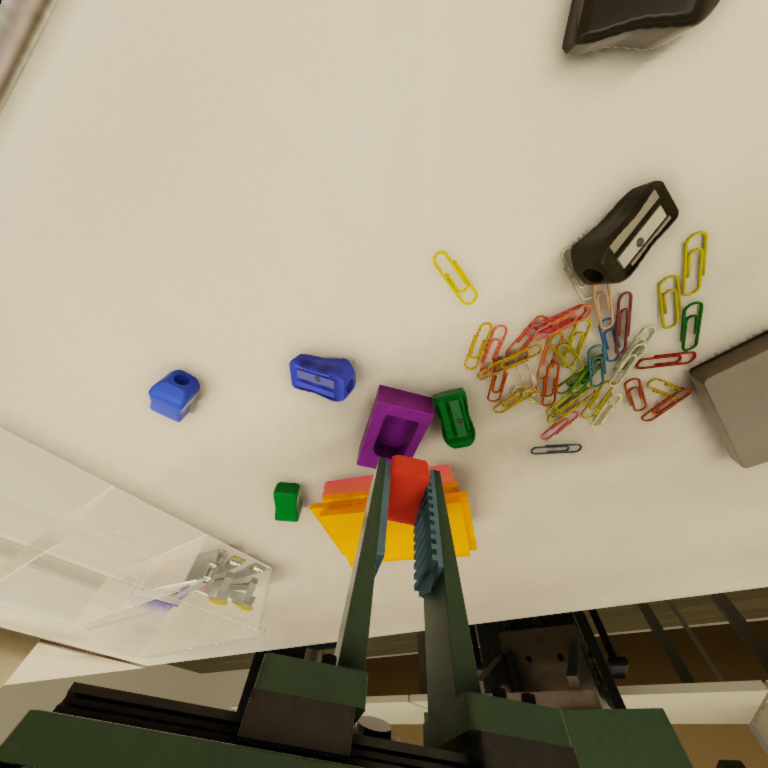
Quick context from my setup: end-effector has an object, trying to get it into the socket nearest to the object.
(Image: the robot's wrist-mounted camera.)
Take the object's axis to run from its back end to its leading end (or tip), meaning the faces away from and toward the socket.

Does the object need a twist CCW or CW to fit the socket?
It needs a 3° twist CW.

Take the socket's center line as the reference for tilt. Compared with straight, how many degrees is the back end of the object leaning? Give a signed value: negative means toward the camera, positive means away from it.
-3°

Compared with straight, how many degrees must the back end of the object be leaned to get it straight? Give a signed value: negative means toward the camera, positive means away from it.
+3°

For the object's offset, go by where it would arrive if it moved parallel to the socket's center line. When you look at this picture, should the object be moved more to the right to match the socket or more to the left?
left
